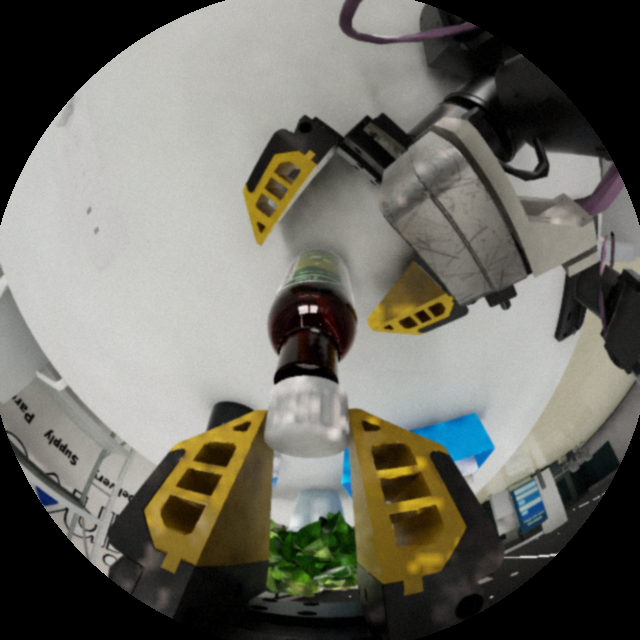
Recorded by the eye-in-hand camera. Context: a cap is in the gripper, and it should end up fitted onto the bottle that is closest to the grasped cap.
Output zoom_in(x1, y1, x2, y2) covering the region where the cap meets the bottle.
zoom_in(230, 340, 360, 470)
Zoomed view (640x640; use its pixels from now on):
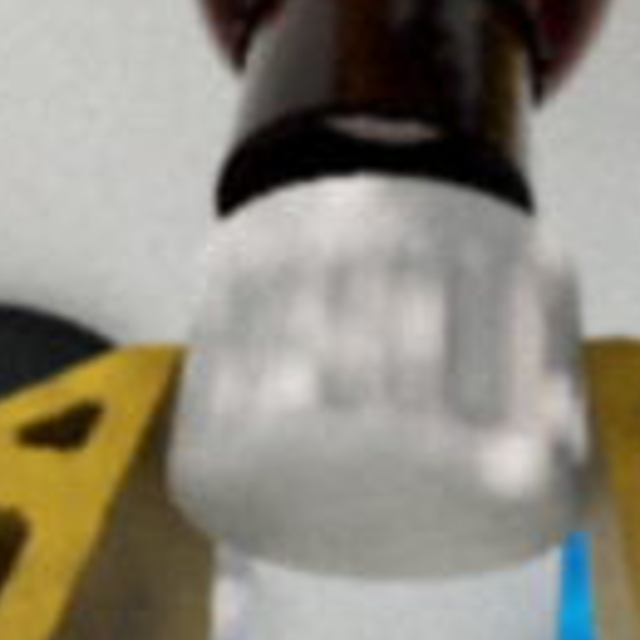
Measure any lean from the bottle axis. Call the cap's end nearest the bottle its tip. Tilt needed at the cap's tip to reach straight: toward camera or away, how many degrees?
Away, 5°
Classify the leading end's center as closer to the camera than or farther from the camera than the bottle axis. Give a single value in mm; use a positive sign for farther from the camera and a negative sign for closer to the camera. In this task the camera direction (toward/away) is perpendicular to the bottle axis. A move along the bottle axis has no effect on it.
2.9
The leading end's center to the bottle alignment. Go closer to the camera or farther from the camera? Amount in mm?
2.9 mm closer
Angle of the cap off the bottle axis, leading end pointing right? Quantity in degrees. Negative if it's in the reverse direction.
-1
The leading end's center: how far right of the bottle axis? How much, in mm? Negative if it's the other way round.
1.8
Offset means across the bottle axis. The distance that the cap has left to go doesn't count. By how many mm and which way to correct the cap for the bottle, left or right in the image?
1.8 mm left
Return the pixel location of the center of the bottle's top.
(374, 219)
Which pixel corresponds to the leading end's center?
(389, 290)
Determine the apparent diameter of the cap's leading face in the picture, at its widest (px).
381
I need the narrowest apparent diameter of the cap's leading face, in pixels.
203
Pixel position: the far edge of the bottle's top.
(366, 314)
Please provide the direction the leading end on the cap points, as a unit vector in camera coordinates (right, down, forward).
[0.02, -0.61, 0.79]
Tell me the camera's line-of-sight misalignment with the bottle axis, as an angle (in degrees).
49
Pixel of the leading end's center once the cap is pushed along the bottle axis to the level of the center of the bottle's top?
(393, 244)
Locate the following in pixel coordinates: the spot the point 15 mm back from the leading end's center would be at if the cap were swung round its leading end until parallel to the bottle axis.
(376, 454)
